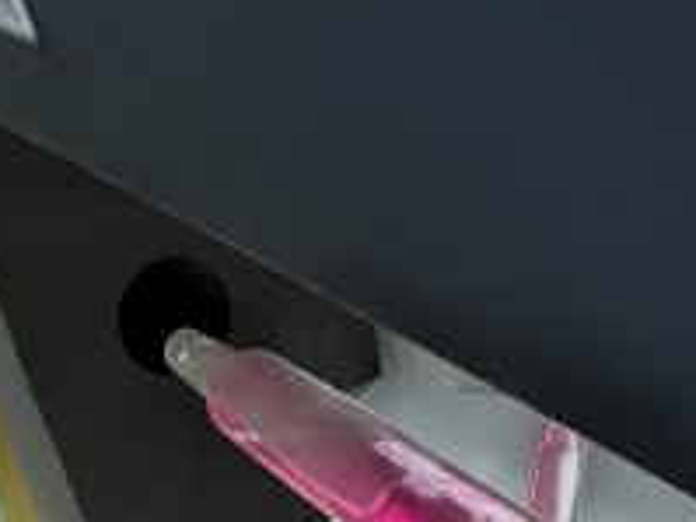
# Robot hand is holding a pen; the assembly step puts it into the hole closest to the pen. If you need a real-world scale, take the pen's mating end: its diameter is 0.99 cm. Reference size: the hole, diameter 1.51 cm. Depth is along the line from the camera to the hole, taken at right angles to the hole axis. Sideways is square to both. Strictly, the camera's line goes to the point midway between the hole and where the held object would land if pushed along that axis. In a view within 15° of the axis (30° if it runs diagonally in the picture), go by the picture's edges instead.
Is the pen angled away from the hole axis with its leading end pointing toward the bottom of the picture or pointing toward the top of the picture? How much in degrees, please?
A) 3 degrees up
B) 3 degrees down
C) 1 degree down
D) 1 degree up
A

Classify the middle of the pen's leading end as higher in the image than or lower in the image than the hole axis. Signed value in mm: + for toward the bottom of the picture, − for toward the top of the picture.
2.9

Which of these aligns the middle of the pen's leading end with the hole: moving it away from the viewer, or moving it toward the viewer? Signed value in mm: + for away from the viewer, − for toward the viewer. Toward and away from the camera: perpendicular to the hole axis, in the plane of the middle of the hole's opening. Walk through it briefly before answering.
Leading end at (184, 349), hole at (175, 316)
Gap along the axis ≈ 12.7 mm
Pushed straight in, it lands at (146, 327)
Its miss has a component of 21.0 px toward the viewer
Scale that way ≈ 7.3 px/mm
Offset = 21.0 / 7.3 = 2.9 mm
Final answer: 2.9

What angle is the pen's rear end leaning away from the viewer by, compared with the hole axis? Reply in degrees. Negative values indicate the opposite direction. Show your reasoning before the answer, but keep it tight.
If it were straight, the pen would be seen about 26° from end-on
It's seen about 33° from end-on
Its rear end leans 33 - 26 = 7° away from the viewer, so its leading end points toward the viewer
Final answer: 7

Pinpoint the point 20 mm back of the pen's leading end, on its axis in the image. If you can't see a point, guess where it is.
(271, 408)

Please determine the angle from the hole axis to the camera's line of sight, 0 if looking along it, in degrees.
25

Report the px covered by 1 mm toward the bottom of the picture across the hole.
8.0

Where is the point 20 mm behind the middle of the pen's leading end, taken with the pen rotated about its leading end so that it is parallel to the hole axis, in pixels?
(259, 390)
